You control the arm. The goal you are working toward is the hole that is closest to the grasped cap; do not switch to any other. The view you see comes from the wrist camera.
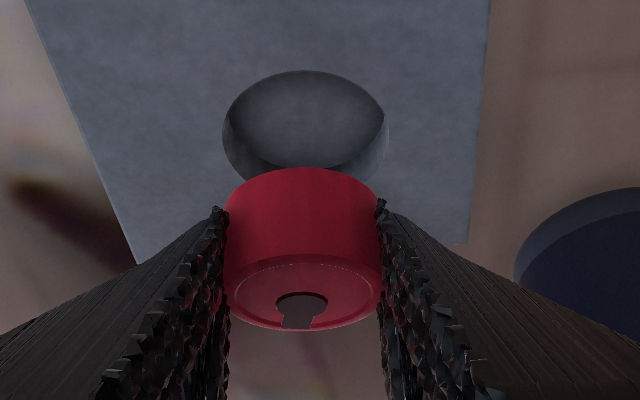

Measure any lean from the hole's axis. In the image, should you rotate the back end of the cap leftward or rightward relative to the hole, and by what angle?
Leftward, 2°
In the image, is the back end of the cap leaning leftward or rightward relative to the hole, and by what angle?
Rightward, 2°
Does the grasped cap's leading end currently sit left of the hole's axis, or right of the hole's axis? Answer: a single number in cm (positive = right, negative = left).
-0.04
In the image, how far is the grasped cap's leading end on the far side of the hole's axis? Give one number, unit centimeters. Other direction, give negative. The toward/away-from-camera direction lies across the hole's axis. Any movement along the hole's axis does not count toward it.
0.04
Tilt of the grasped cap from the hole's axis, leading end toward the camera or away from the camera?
toward
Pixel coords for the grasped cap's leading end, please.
[302, 214]
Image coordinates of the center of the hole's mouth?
[305, 141]
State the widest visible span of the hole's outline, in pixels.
167
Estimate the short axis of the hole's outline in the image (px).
130
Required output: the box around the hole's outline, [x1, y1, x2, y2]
[222, 70, 388, 200]
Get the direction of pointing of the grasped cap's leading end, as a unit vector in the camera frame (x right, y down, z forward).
[-0.03, -0.82, 0.58]
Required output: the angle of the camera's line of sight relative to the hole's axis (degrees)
39
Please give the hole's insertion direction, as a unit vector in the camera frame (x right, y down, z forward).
[0.00, -0.70, 0.72]
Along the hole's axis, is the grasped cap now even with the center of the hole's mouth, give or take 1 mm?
no
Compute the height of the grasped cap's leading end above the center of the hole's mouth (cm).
2.31
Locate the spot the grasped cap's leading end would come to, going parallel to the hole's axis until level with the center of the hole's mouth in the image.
[303, 142]
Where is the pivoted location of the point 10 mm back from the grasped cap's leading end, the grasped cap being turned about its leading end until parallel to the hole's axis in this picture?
[301, 251]
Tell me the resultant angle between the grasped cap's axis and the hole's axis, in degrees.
11
